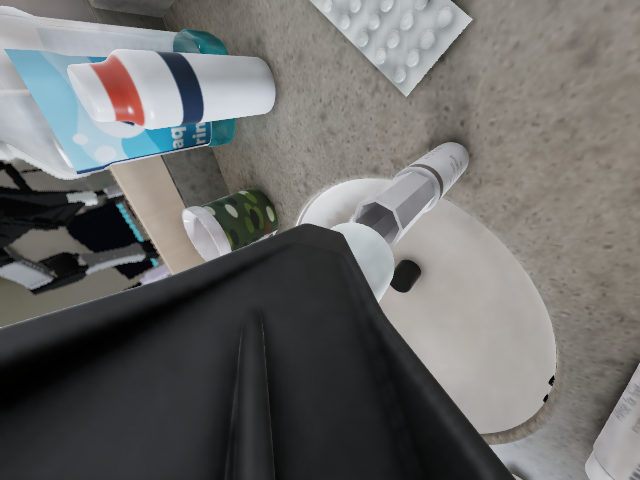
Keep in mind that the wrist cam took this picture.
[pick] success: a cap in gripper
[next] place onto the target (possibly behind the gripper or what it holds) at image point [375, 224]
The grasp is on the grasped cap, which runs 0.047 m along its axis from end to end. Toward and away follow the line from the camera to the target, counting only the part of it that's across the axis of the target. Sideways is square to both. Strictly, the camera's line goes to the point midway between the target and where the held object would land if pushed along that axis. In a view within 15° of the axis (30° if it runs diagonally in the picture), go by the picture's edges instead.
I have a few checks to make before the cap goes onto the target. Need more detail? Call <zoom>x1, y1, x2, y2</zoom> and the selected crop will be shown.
<zoom>310, 190, 470, 350</zoom>
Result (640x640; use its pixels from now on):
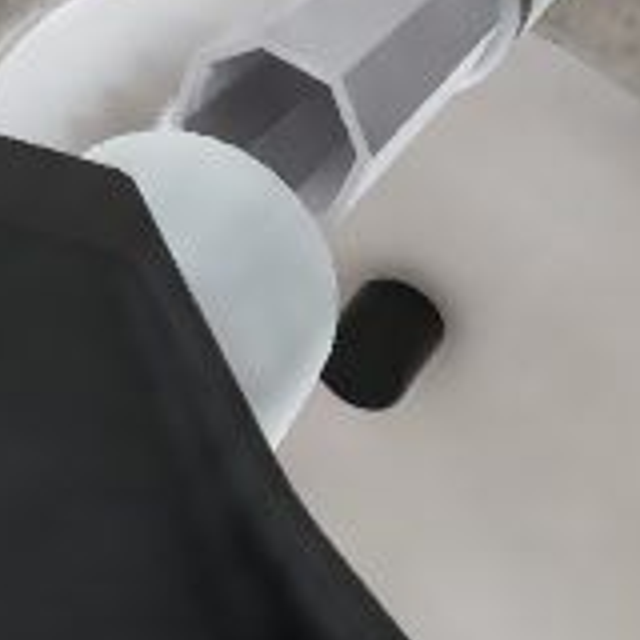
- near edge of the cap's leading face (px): (292, 180)
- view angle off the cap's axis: 34°
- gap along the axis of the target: 23.0 mm
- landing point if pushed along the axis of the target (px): (294, 169)
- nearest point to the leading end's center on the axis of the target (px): (151, 237)
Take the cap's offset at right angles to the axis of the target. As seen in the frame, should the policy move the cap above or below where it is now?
Above
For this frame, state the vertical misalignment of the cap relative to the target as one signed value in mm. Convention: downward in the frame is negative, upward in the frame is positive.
-4.8 mm
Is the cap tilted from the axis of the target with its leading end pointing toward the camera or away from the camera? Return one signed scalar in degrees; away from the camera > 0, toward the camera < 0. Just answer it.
12
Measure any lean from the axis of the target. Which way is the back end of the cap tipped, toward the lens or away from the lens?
Toward the lens
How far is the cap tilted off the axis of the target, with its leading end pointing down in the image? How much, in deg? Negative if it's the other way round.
0
